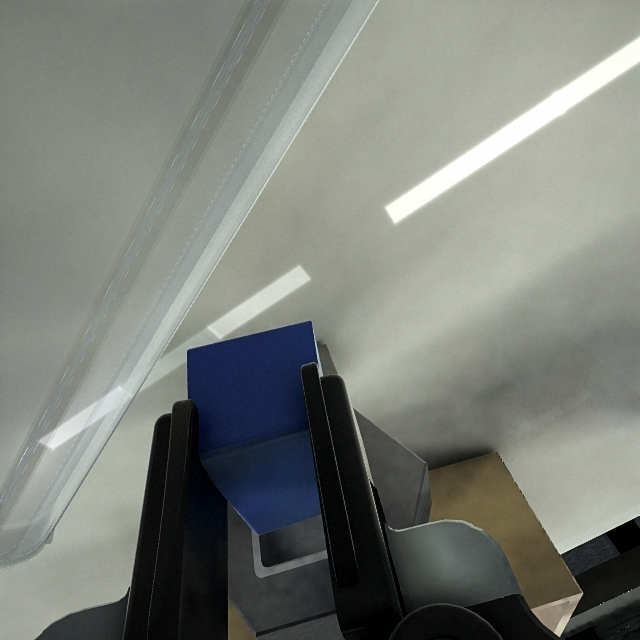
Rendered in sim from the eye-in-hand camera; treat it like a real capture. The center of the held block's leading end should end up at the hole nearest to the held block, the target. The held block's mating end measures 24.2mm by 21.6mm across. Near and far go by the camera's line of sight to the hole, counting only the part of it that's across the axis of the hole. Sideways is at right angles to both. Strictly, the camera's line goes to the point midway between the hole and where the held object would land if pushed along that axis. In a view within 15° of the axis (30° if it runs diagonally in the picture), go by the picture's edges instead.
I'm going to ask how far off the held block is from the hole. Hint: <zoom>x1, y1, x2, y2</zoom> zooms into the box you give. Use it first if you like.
<zoom>150, 260, 530, 640</zoom>
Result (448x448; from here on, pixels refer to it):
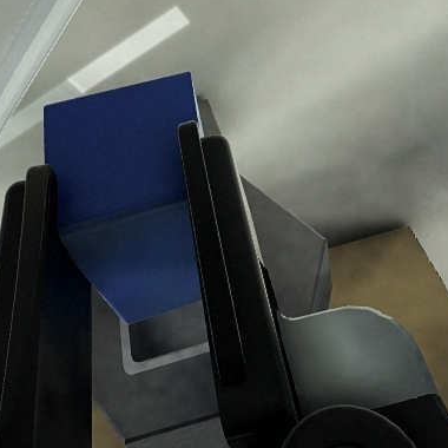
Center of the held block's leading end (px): [172, 246]
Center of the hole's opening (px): [183, 279]
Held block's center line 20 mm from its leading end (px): [140, 177]
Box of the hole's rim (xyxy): [120, 210, 247, 359]
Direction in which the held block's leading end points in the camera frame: [0.22, 0.73, 0.65]
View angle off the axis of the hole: 31.4°
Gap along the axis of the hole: 19.4 mm
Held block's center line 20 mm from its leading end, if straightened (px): [142, 176]
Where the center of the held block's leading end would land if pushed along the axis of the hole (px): [195, 299]
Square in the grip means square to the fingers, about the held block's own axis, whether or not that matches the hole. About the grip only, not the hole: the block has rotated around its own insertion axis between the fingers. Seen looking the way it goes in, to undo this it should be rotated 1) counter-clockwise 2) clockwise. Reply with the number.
2
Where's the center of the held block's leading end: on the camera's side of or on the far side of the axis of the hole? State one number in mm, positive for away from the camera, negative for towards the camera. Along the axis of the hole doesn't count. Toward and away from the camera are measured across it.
-5.0
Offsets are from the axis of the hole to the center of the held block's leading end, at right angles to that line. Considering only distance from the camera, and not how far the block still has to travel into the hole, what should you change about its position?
Move it farther from the camera
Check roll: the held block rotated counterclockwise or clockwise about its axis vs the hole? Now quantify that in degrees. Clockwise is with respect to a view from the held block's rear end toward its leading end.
0.9° counterclockwise
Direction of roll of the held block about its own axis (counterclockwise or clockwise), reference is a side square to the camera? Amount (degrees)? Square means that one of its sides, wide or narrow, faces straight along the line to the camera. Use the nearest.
11.9° clockwise
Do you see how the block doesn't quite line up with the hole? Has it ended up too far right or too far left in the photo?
It's ended up too far right.
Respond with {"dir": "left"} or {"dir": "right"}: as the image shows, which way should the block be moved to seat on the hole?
{"dir": "left"}
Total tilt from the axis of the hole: 1.0°
